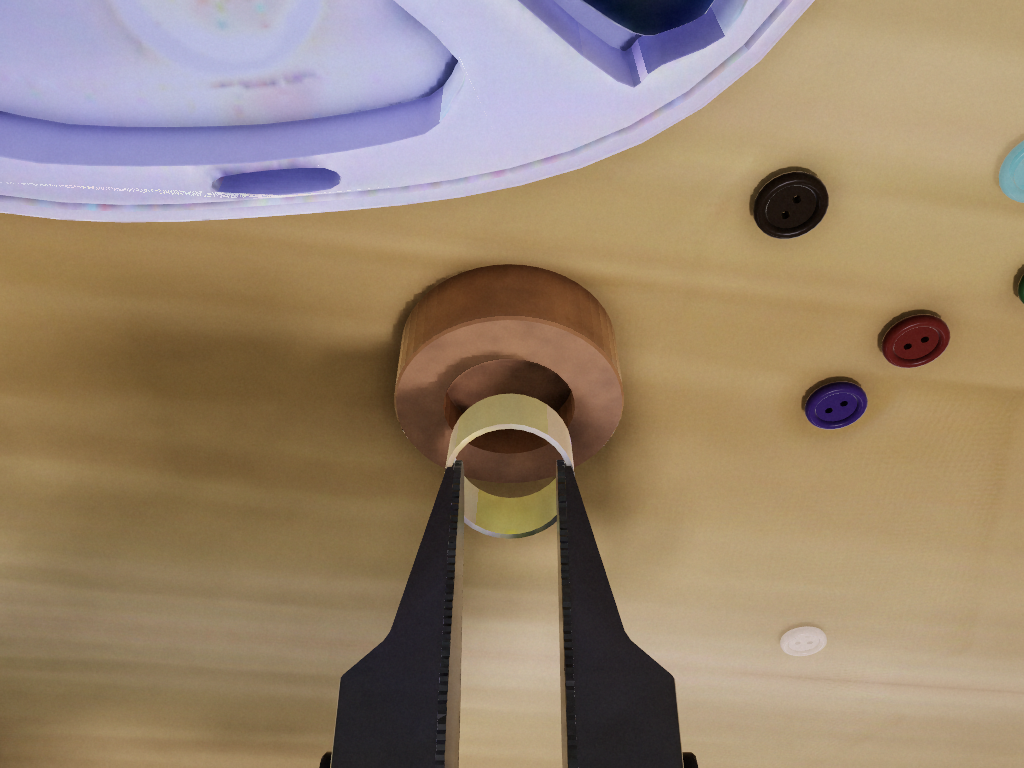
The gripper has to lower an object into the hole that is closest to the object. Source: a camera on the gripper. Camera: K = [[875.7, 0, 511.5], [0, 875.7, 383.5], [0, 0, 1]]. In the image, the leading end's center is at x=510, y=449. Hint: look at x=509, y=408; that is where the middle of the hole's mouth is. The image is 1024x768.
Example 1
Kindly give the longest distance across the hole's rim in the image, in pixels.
131 px
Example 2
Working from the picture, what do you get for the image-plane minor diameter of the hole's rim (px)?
94 px
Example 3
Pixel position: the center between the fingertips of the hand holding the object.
x=509, y=458
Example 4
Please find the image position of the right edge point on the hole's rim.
x=575, y=408
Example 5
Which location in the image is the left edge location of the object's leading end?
x=449, y=449
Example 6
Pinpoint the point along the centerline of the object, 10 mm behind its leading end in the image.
x=509, y=480
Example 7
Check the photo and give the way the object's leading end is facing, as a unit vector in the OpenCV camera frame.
[0.01, -0.39, 0.92]
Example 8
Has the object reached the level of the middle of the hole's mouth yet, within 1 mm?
No
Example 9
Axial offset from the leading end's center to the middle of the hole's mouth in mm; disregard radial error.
10 mm
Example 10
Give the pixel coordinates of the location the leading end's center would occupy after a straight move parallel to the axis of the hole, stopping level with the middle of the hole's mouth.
x=510, y=406
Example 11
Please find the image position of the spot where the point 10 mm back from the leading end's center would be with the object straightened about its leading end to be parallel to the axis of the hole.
x=510, y=497
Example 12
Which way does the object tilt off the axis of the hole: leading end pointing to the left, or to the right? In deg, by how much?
Right, 1°
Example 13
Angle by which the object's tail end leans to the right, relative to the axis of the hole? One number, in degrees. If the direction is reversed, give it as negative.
-1
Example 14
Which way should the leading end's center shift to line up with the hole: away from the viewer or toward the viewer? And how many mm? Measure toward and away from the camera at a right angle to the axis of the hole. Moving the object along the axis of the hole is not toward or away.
0 mm
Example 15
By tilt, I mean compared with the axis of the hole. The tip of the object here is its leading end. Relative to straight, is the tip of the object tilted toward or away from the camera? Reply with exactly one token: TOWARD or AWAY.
AWAY
